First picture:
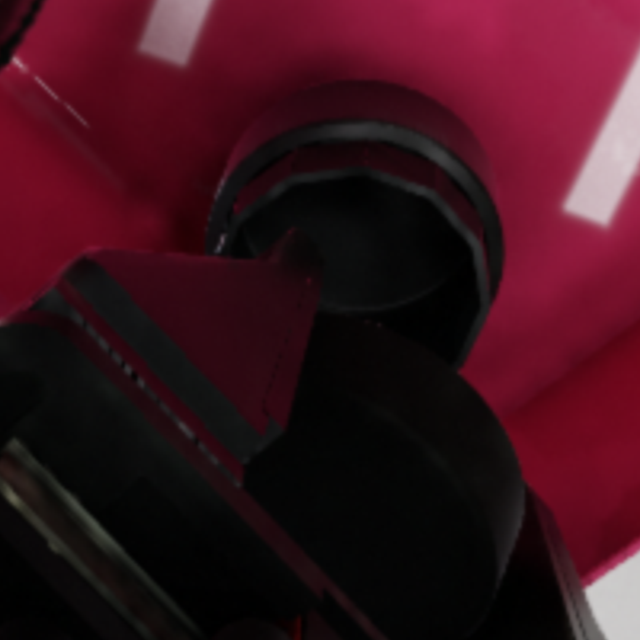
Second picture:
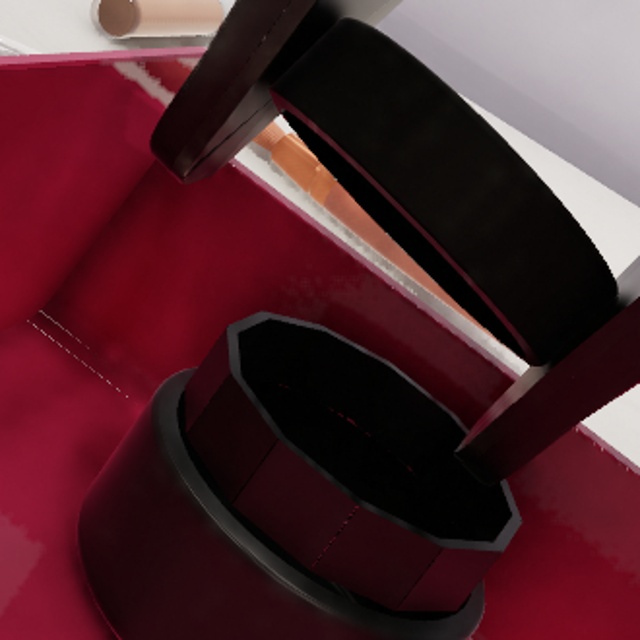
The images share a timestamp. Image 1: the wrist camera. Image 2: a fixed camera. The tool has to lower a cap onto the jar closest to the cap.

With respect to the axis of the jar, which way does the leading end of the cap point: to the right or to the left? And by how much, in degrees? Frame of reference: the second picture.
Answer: left, 9.2°
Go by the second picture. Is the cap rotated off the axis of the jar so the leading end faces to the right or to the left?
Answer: left
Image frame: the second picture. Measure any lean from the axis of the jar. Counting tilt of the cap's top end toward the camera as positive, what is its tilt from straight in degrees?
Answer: -19.2°
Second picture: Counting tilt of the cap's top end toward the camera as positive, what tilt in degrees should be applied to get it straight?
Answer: 19.2°
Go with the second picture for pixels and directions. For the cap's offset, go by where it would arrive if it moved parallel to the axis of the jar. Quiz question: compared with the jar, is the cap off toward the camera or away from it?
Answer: Away from it
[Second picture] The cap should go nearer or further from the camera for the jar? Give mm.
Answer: Nearer, 8.2 mm.
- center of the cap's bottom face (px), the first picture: (358, 452)
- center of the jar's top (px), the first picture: (350, 293)
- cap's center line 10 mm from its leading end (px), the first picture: (327, 507)
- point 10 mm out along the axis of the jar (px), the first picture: (345, 332)
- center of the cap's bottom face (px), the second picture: (402, 234)
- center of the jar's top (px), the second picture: (376, 425)
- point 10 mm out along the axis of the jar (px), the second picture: (425, 359)
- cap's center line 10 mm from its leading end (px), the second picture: (461, 176)
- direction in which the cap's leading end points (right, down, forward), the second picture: [-0.71, 0.69, -0.12]
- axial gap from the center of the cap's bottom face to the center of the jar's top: 18.2 mm
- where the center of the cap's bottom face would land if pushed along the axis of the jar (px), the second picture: (318, 351)
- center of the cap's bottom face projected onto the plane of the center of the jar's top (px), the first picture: (365, 372)
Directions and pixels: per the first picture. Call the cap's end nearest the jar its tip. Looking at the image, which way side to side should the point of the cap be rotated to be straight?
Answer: Left
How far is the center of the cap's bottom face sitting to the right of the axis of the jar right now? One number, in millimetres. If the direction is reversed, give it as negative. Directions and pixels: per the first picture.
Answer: 3.4
